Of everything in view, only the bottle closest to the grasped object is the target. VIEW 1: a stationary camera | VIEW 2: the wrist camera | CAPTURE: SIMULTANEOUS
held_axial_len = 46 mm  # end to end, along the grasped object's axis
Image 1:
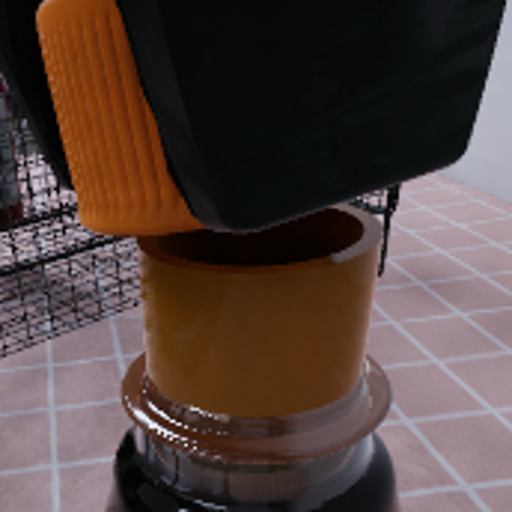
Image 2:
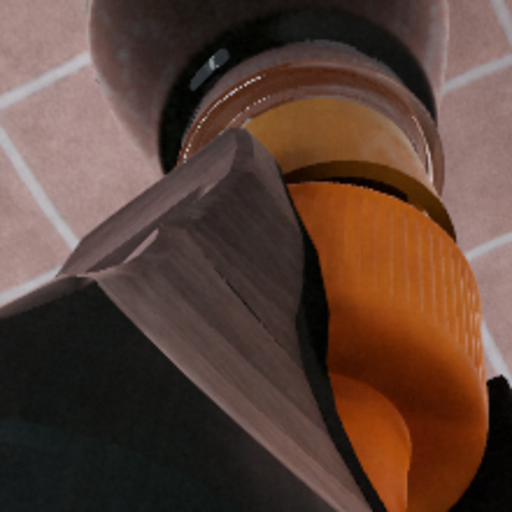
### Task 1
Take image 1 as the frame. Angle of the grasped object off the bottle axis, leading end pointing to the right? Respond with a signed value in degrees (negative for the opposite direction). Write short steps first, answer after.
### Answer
Leading end at (231, 185)
10 mm back along its center line: (213, 78)
If it were straight, that would be at (231, 75)
The difference has a component of 18.6 px to the left
At about 10.95 px/mm, that's 18.6 / 10.95 = 1.7 mm
Its rear end leans asin(1.7 / 10) = 10° that way, so its leading end points to the right
Answer: 10
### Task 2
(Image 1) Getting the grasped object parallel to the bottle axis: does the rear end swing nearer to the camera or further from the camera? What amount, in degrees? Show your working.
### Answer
If it were straight, the grasped object would be seen about 76° from end-on
It's seen about 79° from end-on
Its rear end leans 79 - 76 = 3° further from the camera, so its leading end points nearer to the camera
Answer: Nearer, 3°
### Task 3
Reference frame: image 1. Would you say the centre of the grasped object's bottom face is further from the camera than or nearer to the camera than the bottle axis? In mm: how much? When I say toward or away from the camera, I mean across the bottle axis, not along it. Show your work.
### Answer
Image 1: leading end at (231, 185), bottle at (255, 229)
Image 2: leading end at (321, 318), bottle at (335, 269)
Let g be the gap along the axis, d the offset away from image 1's camera, and s the offset to the right in image 1
s ≈ -2.5 mm
In image 1 it looks 4.4 mm out along the axis: 0.95 g + 0.31 d + 0.01 s = 4.4
In image 2 it looks 4.4 mm out along the axis: 0.56 g - 0.82 d + 0.04 s = 4.4
Solving: g = 5.3 mm, d = -1.9 mm
Answer: Nearer, 1.9 mm
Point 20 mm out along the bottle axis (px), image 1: (260, 11)
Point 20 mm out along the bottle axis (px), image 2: (368, 391)
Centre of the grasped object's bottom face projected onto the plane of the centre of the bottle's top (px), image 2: (314, 289)
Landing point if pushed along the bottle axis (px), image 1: (230, 235)
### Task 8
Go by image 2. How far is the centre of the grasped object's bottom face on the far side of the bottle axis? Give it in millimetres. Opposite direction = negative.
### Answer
1.8
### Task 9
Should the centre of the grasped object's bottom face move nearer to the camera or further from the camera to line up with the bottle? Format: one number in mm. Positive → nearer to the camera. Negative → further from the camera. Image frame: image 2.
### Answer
1.8
